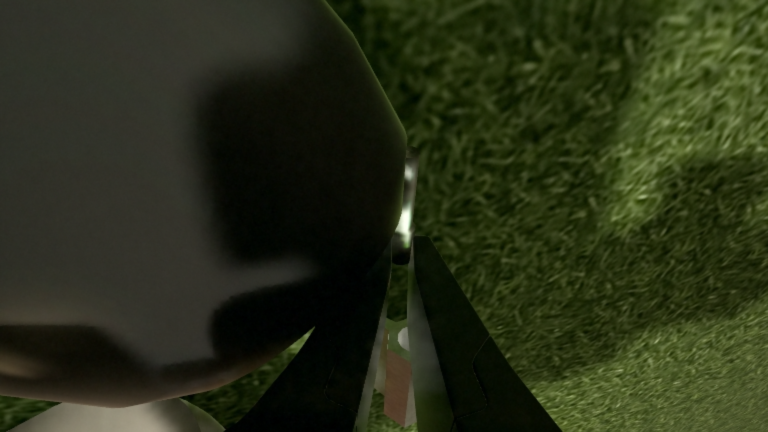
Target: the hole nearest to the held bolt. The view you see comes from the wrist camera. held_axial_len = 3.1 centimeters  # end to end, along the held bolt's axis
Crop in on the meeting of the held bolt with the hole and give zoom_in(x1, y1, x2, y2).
zoom_in(280, 110, 600, 430)
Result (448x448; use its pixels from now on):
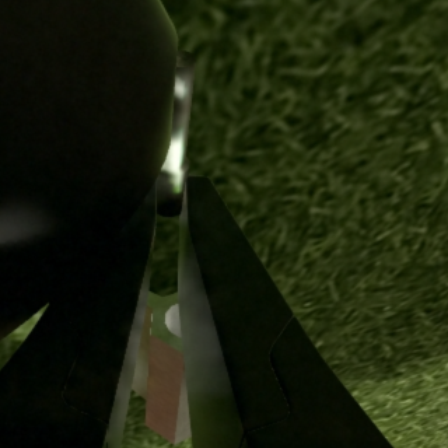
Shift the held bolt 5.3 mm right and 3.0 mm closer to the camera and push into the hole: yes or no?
Yes. It's already straight, so go ahead.
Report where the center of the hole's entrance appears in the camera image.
(186, 319)
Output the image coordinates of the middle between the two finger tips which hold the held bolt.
(164, 194)
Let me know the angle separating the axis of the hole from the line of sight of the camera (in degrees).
35 degrees
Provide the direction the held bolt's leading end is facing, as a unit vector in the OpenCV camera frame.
[-0.04, 0.75, 0.67]
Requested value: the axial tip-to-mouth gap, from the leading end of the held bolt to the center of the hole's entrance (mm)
29.3 mm
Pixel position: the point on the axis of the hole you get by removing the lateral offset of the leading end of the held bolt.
(197, 219)
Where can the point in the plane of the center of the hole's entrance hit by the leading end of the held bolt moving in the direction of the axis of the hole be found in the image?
(161, 305)
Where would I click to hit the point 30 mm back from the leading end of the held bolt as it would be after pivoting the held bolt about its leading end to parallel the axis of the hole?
(178, 62)
